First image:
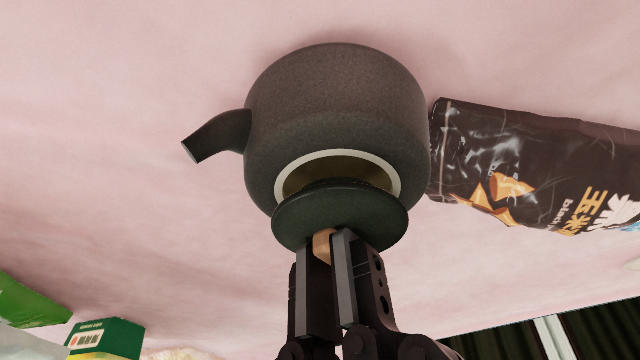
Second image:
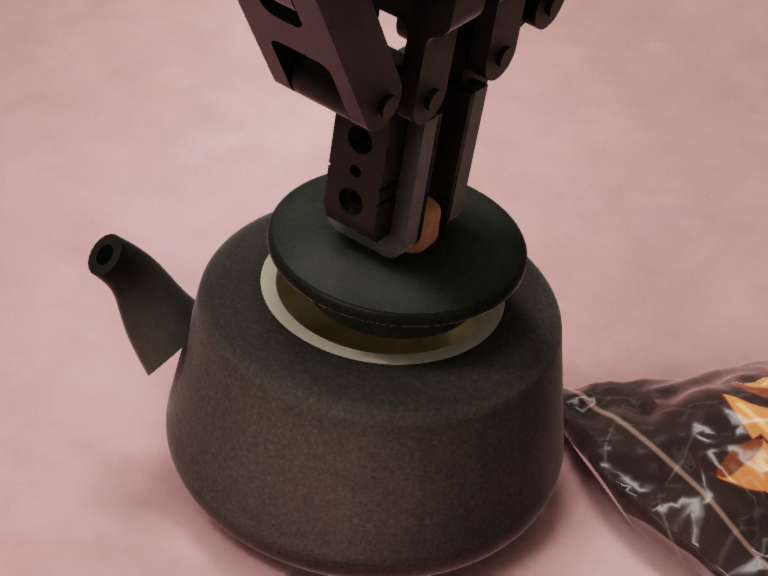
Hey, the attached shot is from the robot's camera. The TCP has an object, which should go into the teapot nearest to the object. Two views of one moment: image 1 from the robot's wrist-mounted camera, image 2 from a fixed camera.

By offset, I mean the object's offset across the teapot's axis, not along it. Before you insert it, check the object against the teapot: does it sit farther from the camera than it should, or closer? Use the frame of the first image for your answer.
Farther

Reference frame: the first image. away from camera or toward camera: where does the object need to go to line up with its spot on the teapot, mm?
toward camera, 4 mm

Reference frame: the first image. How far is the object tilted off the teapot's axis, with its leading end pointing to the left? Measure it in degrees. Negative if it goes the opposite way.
0
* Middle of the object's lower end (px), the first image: [338, 205]
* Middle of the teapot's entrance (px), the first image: [337, 193]
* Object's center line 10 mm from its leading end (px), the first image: [339, 223]
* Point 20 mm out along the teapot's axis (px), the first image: [338, 231]
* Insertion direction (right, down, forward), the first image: [-0.01, -0.77, 0.64]
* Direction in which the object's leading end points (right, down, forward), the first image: [-0.01, -0.76, 0.64]
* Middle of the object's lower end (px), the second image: [392, 284]
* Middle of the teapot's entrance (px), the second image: [383, 286]
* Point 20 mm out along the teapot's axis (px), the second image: [391, 217]
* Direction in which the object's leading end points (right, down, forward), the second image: [-0.10, 0.80, 0.59]
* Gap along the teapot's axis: 4 mm
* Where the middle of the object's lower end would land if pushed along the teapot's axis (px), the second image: [390, 296]
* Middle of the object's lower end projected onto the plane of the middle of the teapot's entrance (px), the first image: [337, 199]
